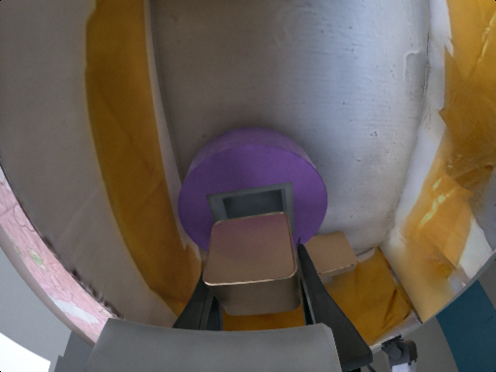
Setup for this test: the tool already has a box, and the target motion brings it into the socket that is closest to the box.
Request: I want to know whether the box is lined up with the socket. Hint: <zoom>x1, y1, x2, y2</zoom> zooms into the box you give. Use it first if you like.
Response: <zoom>170, 170, 340, 340</zoom>
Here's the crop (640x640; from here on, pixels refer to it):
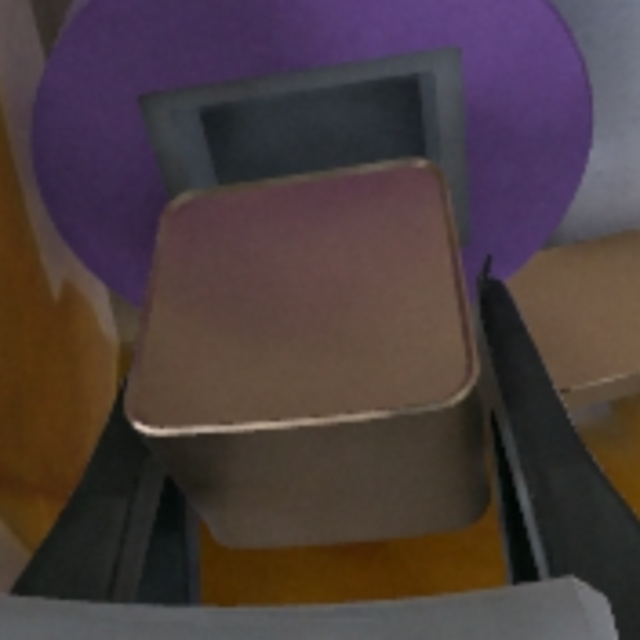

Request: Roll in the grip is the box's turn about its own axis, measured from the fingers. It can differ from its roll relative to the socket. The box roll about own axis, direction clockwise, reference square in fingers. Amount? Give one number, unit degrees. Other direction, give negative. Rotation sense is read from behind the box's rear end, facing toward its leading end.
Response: -4

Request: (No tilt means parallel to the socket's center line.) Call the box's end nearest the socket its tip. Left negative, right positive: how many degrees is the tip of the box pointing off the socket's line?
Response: 4°

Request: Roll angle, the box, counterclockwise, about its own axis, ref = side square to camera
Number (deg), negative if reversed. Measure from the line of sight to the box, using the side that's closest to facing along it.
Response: 11

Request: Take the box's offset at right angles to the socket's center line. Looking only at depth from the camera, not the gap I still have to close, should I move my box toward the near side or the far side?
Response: Toward the near side.

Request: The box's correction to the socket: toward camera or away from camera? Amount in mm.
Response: Toward camera, 4.0 mm.

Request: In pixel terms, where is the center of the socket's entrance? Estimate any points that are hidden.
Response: x=317, y=179

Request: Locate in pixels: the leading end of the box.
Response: x=323, y=253

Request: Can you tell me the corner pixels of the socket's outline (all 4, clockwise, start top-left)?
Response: x=166, y=110, x=436, y=69, x=445, y=235, x=216, y=268

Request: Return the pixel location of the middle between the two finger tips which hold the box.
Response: x=325, y=315

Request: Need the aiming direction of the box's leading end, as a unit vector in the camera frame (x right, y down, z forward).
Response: [0.02, -0.56, 0.83]

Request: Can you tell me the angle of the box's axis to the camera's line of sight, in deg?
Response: 48°

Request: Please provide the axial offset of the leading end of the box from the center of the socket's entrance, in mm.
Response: 15.3 mm

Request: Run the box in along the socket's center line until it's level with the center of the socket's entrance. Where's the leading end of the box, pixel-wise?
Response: x=317, y=195
